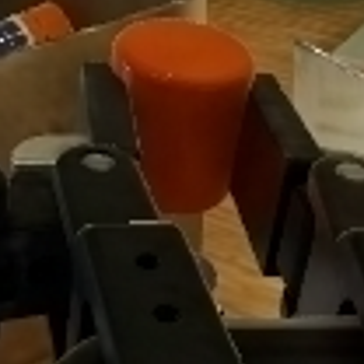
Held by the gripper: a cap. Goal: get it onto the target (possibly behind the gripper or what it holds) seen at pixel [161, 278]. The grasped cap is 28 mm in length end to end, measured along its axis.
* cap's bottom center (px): (163, 174)
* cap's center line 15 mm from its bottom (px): (175, 108)
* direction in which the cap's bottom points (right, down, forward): [-0.09, 0.89, 0.45]
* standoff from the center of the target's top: 16.0 mm
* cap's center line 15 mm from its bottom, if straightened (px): (161, 107)
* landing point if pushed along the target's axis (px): (164, 240)
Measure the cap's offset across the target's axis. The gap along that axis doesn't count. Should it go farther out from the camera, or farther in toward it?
Farther in toward the camera, 12.1 mm.
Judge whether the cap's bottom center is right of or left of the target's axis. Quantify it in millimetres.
0.8 mm right
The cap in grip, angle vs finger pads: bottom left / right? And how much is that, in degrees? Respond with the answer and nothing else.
1 deg left
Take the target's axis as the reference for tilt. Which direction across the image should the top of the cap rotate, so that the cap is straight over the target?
Left
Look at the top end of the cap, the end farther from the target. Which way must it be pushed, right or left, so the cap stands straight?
Left
